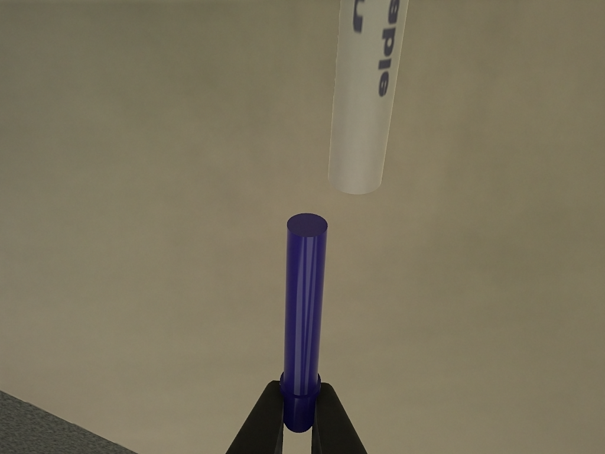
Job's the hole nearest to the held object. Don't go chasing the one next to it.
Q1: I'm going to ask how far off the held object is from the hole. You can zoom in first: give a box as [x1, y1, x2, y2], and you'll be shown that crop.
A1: [130, 130, 400, 400]
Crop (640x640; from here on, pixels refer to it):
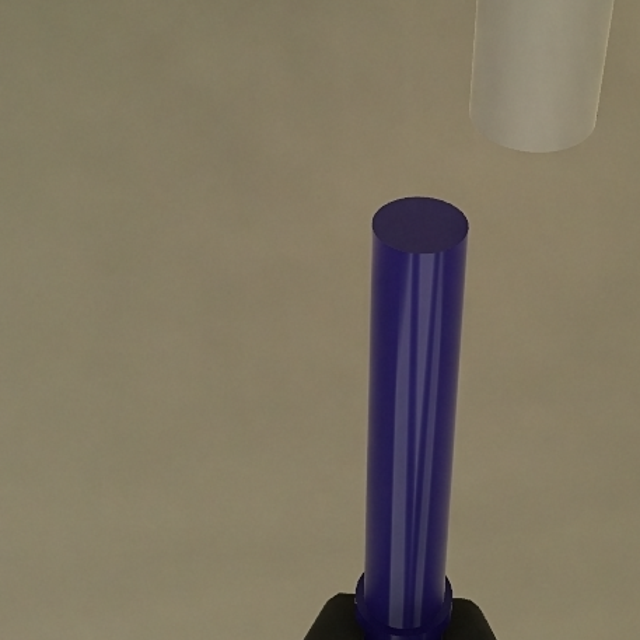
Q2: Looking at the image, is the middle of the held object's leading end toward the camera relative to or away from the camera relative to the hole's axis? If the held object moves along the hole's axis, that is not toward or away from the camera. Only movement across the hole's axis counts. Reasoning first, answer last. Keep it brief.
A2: Leading end at [420, 224], hole at [532, 114]
Gap along the axis ≈ 3.2 mm
Pushed straight in, it lands at [421, 182]
Its miss has a component of 76.1 px toward the camera
Scale that way ≈ 9.45 px/mm
Offset = 76.1 / 9.45 = 8.1 mm
Final answer: toward
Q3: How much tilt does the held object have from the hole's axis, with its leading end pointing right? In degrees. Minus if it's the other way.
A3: 0
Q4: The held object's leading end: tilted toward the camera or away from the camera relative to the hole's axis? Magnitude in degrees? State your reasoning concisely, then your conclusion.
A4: Leading end at [420, 224]
30 mm back along its center line: [406, 541]
If it were straight, that would be at [408, 520]
The difference has a component of 21.2 px toward the camera
At about 10.83 px/mm, that's 21.2 / 10.83 = 2.0 mm
Its rear end leans asin(2.0 / 30) = 4° that way, so its leading end points away from the camera
Final answer: away, 4°
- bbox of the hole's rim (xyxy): [479, 85, 585, 145]
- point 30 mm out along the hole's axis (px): [498, 421]
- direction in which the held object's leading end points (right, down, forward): [0.03, -0.80, -0.59]
